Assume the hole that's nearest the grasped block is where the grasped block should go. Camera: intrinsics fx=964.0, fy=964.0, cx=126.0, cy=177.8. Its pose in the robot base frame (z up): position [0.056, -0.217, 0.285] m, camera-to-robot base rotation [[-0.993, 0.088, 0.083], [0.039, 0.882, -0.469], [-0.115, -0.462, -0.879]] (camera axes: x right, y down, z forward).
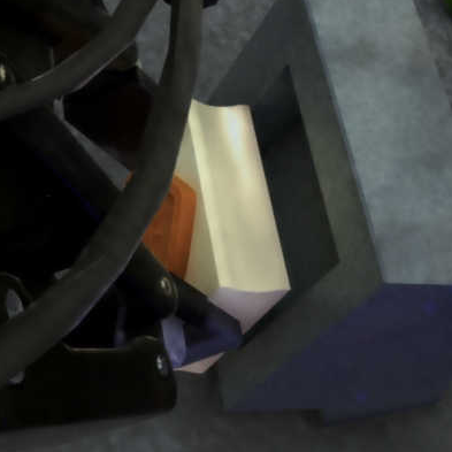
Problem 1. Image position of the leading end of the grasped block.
(226, 242)
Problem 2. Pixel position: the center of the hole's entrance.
(262, 212)
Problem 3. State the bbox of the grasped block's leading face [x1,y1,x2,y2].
[175, 104, 291, 373]
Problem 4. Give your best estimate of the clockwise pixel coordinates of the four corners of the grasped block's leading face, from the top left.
(249, 104), (291, 289), (203, 373), (175, 207)
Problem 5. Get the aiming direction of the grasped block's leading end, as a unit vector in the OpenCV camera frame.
[0.94, 0.08, 0.34]
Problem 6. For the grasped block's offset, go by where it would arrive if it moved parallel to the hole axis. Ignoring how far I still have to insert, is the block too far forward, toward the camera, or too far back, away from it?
It's too far back.
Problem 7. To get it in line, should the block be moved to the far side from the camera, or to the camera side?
To the camera side, 14.7 mm.
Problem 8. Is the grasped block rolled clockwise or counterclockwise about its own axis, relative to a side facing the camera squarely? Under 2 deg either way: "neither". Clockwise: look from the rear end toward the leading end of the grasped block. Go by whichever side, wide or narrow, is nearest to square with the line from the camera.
counterclockwise
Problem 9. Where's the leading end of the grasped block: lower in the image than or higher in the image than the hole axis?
lower
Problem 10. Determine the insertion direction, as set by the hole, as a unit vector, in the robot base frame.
[-0.90, -0.07, -0.43]
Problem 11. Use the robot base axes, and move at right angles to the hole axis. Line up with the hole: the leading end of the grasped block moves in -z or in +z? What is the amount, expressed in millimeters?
+z, 15.1 mm
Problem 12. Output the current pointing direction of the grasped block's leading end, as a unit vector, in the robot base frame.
[-0.90, -0.05, -0.44]
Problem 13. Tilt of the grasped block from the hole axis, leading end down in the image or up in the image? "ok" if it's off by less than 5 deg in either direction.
ok
